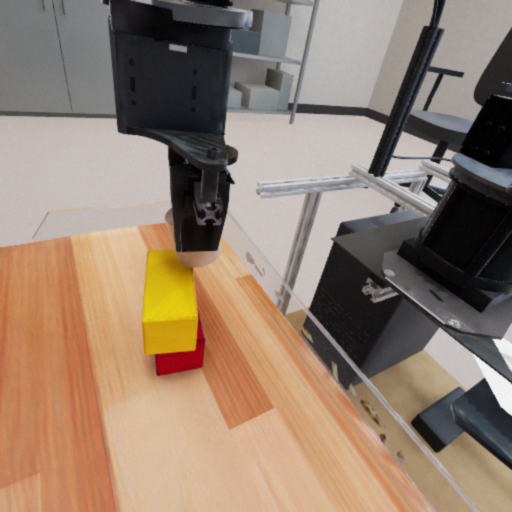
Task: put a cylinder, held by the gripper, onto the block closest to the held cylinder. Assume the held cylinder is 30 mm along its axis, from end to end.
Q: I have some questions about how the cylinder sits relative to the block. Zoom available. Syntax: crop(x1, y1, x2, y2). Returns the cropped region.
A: crop(110, 160, 290, 340)
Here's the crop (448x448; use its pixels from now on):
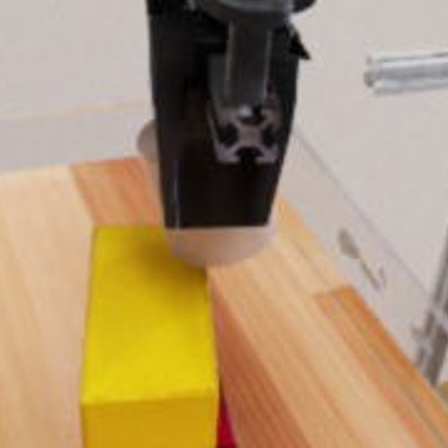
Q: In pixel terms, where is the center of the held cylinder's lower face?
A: (222, 230)
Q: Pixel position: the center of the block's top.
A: (149, 297)
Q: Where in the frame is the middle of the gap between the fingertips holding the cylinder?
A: (205, 186)
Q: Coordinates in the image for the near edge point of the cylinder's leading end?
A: (223, 266)
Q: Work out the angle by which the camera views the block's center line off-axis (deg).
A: 49
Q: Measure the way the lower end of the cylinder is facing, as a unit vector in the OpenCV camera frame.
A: [0.07, 0.77, 0.64]
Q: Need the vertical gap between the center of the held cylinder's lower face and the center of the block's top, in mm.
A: 4.3
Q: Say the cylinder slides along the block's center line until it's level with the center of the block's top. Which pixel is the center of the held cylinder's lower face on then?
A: (221, 244)
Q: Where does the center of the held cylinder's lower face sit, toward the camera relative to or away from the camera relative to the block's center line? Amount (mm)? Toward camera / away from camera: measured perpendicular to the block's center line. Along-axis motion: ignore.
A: 21.3 mm away
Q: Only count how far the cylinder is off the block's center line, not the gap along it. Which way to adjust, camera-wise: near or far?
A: Near.
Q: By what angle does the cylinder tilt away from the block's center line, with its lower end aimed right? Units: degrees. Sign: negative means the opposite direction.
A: 13
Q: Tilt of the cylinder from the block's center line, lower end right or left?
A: Right
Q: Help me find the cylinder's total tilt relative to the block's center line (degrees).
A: 14
